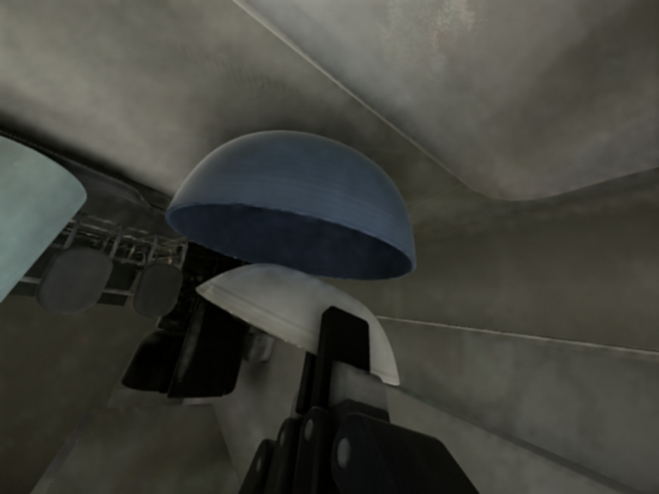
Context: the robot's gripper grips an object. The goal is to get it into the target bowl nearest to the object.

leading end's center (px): (318, 286)
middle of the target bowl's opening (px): (296, 256)
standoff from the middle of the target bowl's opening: 19.7 mm
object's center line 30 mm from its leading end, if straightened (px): (310, 330)
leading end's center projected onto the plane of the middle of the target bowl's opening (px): (323, 260)
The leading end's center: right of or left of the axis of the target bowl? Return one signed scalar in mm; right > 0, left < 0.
20.1
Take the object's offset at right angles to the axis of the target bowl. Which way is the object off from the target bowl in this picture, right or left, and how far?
Right, 20.1 mm
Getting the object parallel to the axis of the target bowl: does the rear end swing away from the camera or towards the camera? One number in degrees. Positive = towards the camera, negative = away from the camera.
-1
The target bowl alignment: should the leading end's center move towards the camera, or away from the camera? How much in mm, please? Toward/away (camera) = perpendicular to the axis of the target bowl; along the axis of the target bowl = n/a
Hard to tell from this view: probably between 4.0 mm towards and 11.0 mm away. A closer look or another angle would help.
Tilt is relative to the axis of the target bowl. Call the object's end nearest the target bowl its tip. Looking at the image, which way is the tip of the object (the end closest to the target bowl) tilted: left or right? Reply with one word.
right
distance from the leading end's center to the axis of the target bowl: 20.7 mm
